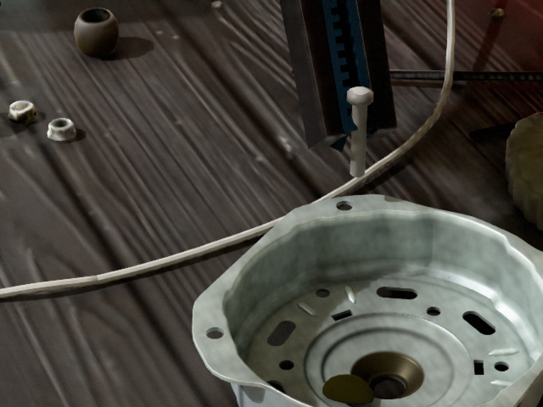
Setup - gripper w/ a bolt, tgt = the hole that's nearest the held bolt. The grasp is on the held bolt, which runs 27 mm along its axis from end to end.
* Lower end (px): (357, 174)
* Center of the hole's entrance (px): (344, 205)
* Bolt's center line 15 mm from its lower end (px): (358, 129)
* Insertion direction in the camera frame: [0.01, 0.81, 0.58]
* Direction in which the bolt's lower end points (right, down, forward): [0.00, 0.81, 0.58]
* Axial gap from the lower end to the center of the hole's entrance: 8.2 mm
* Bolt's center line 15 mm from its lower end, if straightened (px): (358, 129)
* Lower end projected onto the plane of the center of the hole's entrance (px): (356, 198)
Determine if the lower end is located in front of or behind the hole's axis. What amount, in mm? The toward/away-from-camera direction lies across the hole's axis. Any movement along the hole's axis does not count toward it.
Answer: 3.5 mm behind
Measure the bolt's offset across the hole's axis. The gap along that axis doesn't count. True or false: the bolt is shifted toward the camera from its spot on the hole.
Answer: False
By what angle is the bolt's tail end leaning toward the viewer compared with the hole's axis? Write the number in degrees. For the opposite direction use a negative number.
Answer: 0
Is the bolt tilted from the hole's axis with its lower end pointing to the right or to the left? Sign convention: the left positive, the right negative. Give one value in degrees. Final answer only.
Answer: 1
